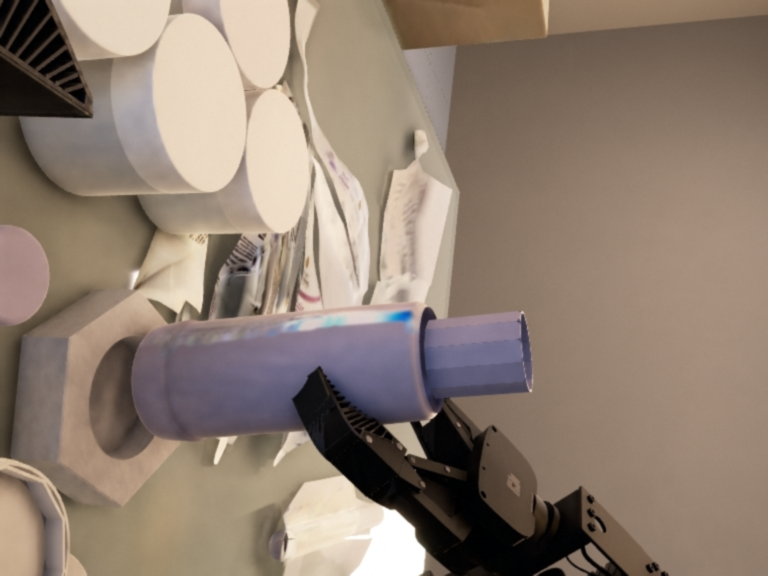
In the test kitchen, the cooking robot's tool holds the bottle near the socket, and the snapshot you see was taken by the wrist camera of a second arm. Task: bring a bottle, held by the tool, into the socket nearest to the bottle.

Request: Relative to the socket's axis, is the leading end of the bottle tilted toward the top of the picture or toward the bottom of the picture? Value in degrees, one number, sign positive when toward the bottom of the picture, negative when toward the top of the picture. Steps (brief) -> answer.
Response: Leading end at (162, 382)
50 mm back along its center line: (232, 376)
If it were straight, that would be at (231, 386)
The difference has a component of 10.1 px toward the top of the picture
At about 1.63 px/mm, that's 10.1 / 1.63 = 6.2 mm
Its back end leans asin(6.2 / 50) = 7° that way, so its leading end points toward the bottom of the picture
Answer: 7
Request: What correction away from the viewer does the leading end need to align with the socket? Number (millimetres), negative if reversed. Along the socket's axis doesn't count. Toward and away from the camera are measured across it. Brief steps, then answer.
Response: Leading end at (162, 382), socket at (131, 397)
Gap along the axis ≈ 11.1 mm
Pushed straight in, it lands at (147, 381)
Its miss has a component of 14.9 px away from the viewer
Scale that way ≈ 0.97 px/mm
Offset = 14.9 / 0.97 = 15.4 mm
Answer: -15.4
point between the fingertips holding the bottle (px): (309, 342)
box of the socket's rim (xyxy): [89, 335, 166, 459]
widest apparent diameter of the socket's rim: 125 px
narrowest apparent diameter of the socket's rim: 76 px
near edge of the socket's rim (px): (89, 395)
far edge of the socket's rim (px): (166, 398)
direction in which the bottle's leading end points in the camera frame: [-0.95, 0.11, 0.29]
